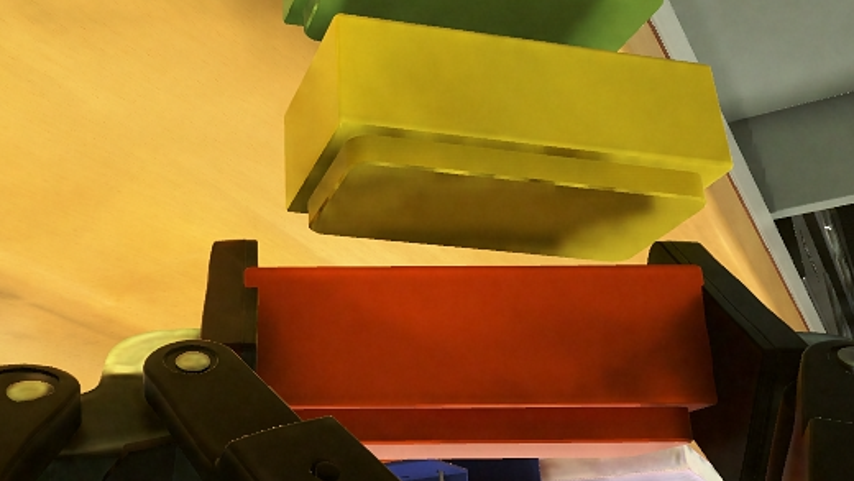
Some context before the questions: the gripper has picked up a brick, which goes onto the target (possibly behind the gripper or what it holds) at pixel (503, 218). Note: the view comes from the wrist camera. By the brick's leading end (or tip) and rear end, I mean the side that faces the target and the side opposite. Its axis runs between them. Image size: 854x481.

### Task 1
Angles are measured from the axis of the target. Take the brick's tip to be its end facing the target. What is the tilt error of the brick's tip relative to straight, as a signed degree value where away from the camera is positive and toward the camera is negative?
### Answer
-7°
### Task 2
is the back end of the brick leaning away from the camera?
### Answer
yes
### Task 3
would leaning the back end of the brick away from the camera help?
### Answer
no
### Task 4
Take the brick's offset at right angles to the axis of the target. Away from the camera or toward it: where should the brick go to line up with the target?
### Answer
Away from it
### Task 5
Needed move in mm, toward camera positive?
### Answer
-3.2 mm
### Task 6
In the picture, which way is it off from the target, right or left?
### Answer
left
